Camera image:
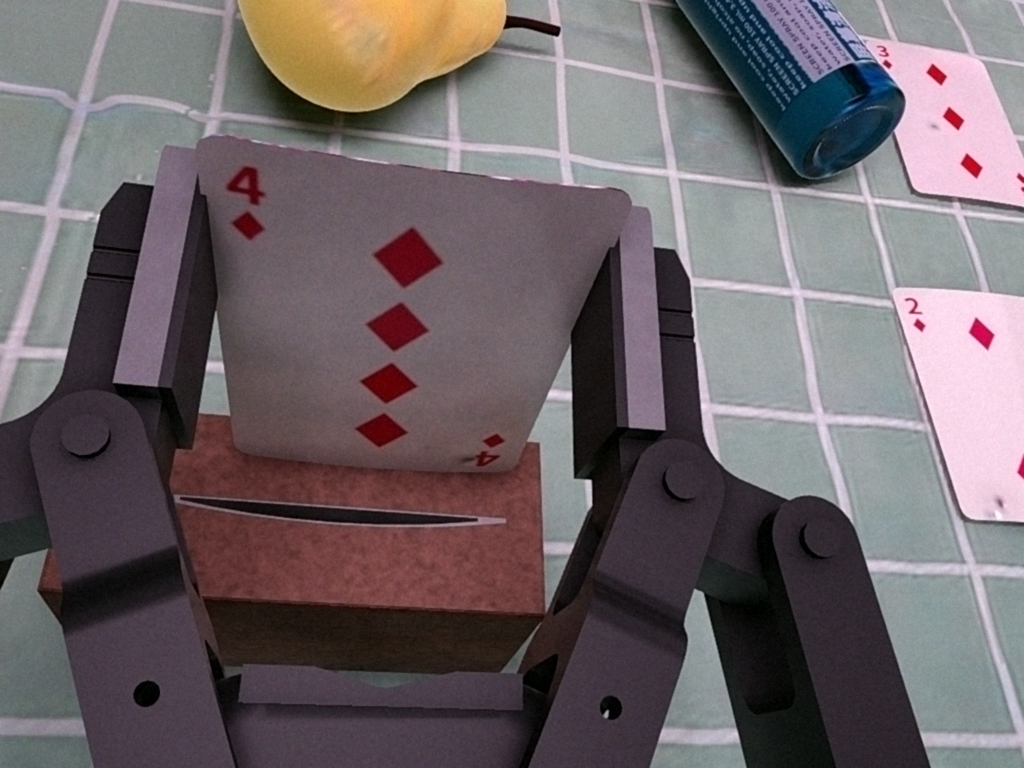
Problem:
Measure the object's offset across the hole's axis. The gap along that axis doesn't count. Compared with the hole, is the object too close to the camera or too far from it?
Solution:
Too far
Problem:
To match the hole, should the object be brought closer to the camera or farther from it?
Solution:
Closer
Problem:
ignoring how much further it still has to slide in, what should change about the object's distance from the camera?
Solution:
make it closer
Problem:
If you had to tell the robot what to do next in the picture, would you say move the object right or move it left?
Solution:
I'd say move it left.
